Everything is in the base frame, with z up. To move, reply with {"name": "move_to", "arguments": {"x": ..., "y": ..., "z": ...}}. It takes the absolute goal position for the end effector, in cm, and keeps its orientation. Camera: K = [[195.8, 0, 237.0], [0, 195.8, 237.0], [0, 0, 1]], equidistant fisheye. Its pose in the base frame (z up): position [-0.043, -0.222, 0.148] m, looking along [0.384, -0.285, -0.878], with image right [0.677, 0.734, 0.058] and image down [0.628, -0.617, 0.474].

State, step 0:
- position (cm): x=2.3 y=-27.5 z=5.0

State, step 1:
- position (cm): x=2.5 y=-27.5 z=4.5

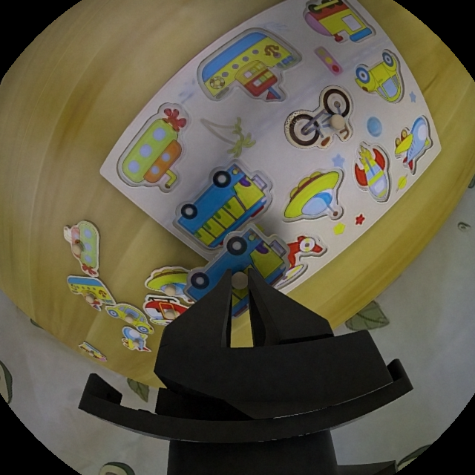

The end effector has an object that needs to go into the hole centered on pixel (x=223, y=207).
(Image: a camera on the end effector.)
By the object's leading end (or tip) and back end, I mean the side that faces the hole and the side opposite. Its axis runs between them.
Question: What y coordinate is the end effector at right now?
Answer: -27.5 cm
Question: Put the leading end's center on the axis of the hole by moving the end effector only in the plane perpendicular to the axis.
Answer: {"name": "move_to", "arguments": {"x": -1.0, "y": -25.6, "z": 4.5}}
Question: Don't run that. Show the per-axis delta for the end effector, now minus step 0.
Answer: x=0.2 y=0.0 z=-0.5
